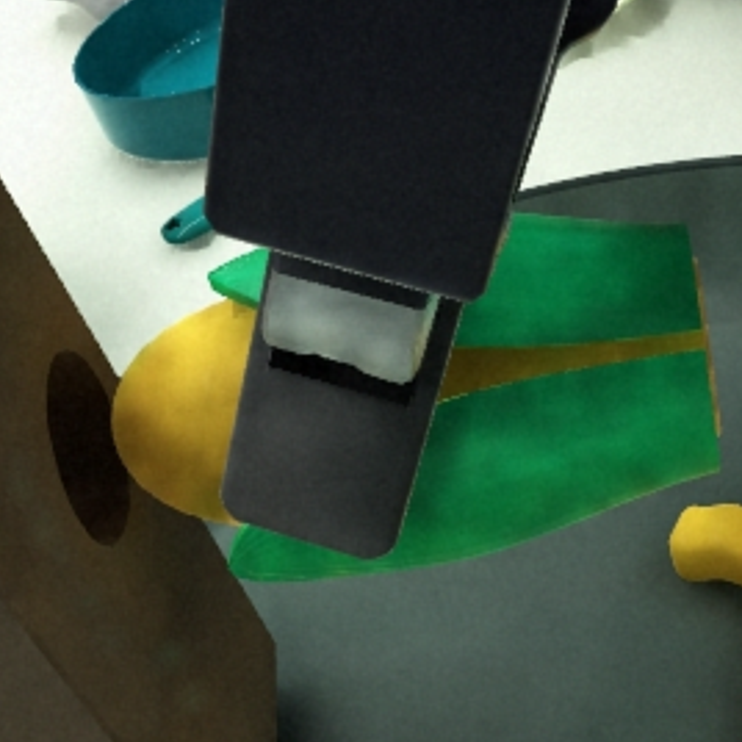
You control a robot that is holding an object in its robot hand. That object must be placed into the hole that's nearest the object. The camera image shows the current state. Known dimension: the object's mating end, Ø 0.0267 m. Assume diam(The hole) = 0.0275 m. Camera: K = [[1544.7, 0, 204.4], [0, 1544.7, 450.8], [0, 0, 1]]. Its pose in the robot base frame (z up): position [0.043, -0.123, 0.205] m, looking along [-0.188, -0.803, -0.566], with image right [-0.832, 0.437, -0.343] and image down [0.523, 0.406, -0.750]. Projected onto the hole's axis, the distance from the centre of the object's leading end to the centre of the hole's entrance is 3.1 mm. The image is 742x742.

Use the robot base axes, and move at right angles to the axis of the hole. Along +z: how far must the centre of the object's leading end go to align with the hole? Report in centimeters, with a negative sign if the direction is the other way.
0.1
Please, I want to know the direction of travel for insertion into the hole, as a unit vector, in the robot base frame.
[0.84, -0.54, 0.00]
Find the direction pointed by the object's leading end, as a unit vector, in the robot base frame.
[0.81, -0.58, 0.03]
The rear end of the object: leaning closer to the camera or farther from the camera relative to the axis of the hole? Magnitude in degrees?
closer, 1°
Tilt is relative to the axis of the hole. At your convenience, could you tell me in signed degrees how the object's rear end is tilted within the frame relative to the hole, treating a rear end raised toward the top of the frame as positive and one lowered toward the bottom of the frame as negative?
-3°
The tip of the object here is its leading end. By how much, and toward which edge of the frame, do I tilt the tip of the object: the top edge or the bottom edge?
3° toward the bottom edge
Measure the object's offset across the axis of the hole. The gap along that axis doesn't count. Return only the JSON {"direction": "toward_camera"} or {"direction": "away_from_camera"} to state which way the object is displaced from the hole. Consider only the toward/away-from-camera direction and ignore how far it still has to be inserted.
{"direction": "away_from_camera"}
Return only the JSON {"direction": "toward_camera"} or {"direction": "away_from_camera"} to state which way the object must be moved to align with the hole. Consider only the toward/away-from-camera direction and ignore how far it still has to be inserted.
{"direction": "toward_camera"}
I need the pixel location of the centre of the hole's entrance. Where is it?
[89, 447]
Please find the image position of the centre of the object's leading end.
[117, 433]
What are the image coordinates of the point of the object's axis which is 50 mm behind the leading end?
[479, 369]
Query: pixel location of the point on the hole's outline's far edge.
[122, 439]
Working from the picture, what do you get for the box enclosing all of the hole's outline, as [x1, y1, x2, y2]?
[46, 350, 129, 546]
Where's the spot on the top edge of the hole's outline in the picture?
[65, 348]
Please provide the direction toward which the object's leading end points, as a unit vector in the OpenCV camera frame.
[-0.94, 0.16, 0.30]
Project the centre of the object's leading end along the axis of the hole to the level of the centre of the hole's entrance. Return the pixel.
[97, 438]
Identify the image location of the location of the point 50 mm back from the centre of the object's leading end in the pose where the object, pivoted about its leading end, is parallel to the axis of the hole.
[475, 347]
